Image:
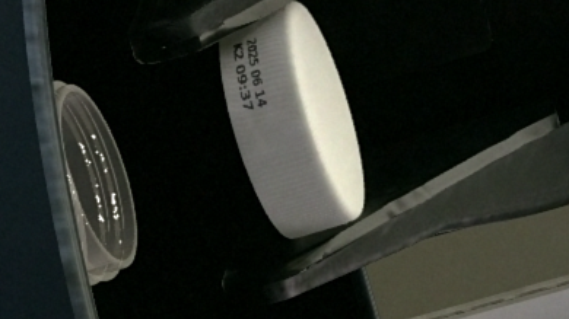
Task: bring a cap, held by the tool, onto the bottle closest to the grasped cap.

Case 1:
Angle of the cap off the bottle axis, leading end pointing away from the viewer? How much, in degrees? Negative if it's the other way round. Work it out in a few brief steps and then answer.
Leading end at [261, 129]
10 mm back along its center line: [315, 113]
If it were straight, that would be at [315, 112]
The difference has a component of 0.3 px toward the viewer
At about 0.95 px/mm, that's 0.3 / 0.95 = 0.3 mm
Its tail end leans asin(0.3 / 10) = 2° that way, so its leading end points away from the viewer
So: 2
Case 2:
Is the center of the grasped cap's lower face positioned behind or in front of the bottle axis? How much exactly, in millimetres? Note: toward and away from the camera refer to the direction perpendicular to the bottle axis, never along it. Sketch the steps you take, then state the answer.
Leading end at [261, 129], bottle at [99, 175]
Gap along the axis ≈ 32.1 mm
Pushed straight on, it lands at [93, 181]
Its miss has a component of 8.0 px toward the viewer
Scale that way ≈ 1.64 px/mm
Offset = 8.0 / 1.64 = 4.9 mm
So: in front, 4.9 mm
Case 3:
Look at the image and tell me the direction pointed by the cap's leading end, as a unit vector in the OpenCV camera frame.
[-0.93, 0.25, 0.28]
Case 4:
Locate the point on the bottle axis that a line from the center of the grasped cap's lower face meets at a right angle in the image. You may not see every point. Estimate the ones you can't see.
[265, 123]
